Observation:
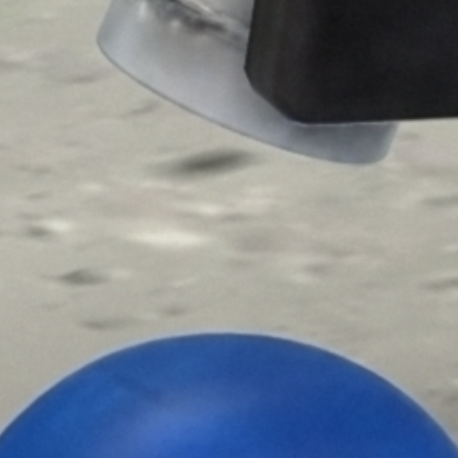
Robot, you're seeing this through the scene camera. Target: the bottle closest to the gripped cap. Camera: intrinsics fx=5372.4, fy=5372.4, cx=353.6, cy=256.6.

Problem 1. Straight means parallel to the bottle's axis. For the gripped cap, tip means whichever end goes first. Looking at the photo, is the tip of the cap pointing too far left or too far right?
It's pointing too far left.

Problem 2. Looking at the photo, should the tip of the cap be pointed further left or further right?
It should be pointed further right.

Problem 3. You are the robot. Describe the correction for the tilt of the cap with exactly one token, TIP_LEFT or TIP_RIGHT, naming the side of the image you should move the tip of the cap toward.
TIP_RIGHT

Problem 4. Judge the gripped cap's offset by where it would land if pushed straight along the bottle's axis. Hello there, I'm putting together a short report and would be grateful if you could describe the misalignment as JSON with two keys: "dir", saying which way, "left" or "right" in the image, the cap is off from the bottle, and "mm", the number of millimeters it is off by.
{"dir": "right", "mm": 1.6}

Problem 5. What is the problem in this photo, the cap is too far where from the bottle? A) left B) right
B

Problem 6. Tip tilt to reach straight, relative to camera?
6° away from the camera.

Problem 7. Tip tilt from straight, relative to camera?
6° toward the camera.

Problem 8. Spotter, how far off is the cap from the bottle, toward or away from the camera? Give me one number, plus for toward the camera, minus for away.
+3.7 mm

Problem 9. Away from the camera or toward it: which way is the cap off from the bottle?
toward

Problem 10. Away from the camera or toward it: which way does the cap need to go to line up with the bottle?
away
